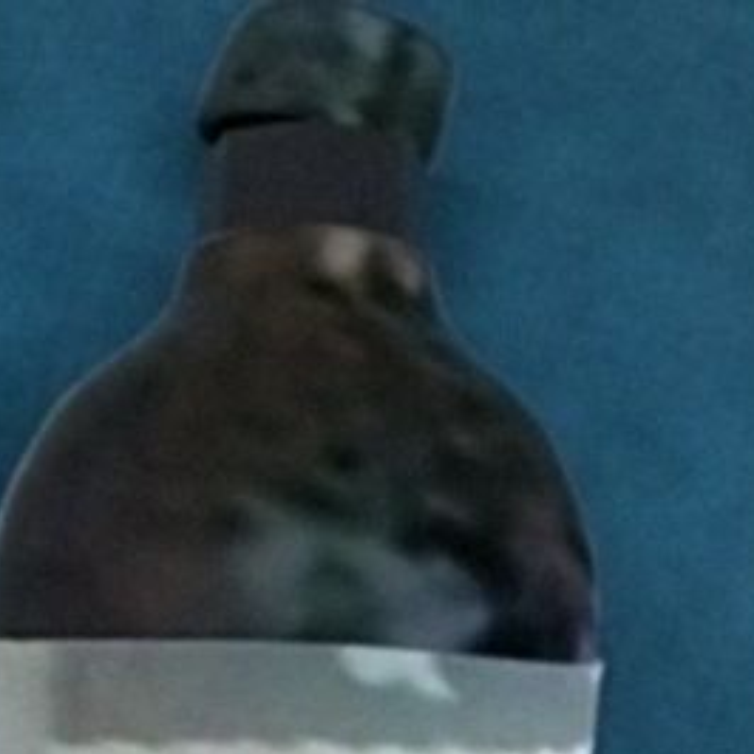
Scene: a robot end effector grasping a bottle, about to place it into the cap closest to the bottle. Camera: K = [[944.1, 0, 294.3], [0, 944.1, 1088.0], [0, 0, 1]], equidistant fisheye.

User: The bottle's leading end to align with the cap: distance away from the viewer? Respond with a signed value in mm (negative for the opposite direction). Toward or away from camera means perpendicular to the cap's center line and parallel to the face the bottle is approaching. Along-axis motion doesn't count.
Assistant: 13.7

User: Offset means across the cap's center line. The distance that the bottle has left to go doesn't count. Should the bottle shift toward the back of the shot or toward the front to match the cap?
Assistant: Toward the back

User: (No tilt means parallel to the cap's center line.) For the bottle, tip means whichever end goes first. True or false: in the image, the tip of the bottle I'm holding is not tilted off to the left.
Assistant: False

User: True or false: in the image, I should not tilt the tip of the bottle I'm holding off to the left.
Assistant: True

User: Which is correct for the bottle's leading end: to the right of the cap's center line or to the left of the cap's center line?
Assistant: Right

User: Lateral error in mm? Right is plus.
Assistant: 0.9 mm

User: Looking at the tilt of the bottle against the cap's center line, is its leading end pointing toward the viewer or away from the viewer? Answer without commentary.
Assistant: Away

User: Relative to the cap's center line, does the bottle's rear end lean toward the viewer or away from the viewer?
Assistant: Toward

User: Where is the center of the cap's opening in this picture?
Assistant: [307, 154]

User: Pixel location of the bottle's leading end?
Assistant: [314, 161]

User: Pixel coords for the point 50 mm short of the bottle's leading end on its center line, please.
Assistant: [294, 593]

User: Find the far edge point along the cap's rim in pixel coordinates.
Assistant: [298, 183]

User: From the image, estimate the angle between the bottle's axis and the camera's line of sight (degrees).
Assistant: 66°

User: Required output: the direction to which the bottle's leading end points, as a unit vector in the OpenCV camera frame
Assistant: [0.04, -0.84, -0.53]

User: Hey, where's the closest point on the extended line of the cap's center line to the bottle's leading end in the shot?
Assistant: [293, 194]

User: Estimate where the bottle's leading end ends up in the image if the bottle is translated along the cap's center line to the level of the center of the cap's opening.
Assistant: [330, 118]

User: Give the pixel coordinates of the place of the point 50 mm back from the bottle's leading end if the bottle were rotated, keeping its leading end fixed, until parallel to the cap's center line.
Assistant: [184, 578]
